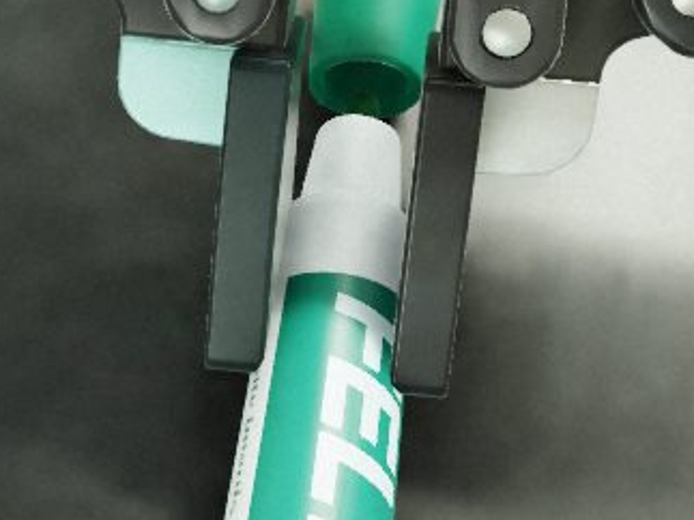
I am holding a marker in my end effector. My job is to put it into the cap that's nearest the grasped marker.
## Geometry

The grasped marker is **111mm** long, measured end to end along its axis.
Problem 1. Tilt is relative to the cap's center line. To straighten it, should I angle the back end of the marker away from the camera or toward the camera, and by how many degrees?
Away from the camera, 5 degrees
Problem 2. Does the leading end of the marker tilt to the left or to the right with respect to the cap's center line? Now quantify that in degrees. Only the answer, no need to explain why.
0 degrees
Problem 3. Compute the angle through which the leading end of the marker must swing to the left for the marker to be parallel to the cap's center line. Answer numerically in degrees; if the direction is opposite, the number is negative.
0
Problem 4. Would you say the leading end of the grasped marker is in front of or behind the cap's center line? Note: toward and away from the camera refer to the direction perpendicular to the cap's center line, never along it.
in front
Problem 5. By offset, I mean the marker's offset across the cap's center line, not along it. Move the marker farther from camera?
Yes
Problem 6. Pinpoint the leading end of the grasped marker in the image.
[364, 97]
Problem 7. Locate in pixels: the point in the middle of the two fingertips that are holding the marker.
[333, 348]
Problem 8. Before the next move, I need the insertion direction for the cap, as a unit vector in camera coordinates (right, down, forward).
[0.10, -0.80, 0.59]
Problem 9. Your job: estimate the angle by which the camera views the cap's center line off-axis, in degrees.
57
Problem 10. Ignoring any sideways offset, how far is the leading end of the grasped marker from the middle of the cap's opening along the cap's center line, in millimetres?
2 mm
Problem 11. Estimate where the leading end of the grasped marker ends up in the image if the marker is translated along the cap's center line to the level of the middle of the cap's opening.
[366, 82]
